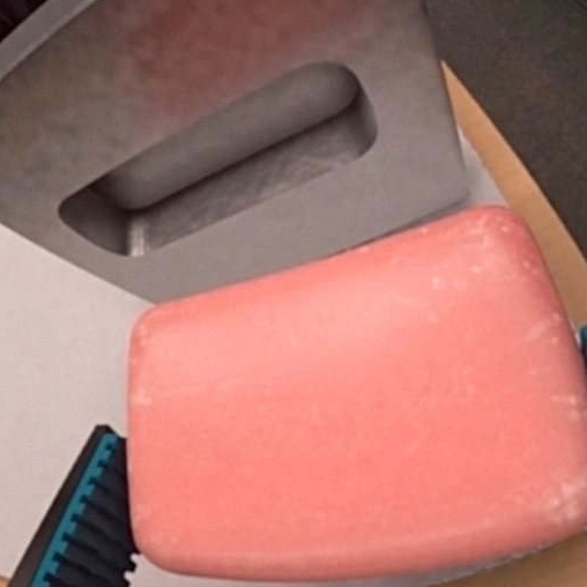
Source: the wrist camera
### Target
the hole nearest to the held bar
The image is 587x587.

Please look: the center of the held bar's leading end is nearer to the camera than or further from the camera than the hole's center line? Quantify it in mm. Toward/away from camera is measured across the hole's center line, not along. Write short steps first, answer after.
Leading end at (317, 279), hole at (207, 178)
Gap along the axis ≈ 30.7 mm
Pushed straight in, it lands at (287, 161)
Its miss has a component of 4.0 px nearer to the camera
Scale that way ≈ 2.81 px/mm
Offset = 4.0 / 2.81 = 1.4 mm
So: 1.4 mm nearer
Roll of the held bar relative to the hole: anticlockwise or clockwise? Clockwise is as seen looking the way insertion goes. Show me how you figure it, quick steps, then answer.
Across its leading end, its midline runs from (168, 319) to (498, 219)
Matched to the hole, that would run from (170, 320) to (498, 216)
So it's rolled about 2° clockwise
So: Clockwise
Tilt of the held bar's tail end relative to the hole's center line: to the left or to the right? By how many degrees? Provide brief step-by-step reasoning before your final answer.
Leading end at (317, 279)
50 mm back along its center line: (360, 546)
If it were straight, that would be at (386, 540)
The difference has a component of 27.2 px to the left
At about 6.29 px/mm, that's 27.2 / 6.29 = 4.3 mm
Its tail end leans asin(4.3 / 50) = 5° that way, so its leading end points to the right
So: 5° left
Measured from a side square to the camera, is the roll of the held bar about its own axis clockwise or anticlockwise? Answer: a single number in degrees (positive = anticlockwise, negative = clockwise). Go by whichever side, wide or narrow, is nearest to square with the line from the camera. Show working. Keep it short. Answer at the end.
Across its leading end, its midline runs from (168, 319) to (498, 219)
Square to the camera, that would run from (141, 300) to (491, 246)
So it's rolled about 18° anticlockwise
So: 18
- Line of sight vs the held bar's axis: 65°
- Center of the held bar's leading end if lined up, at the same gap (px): (220, 299)
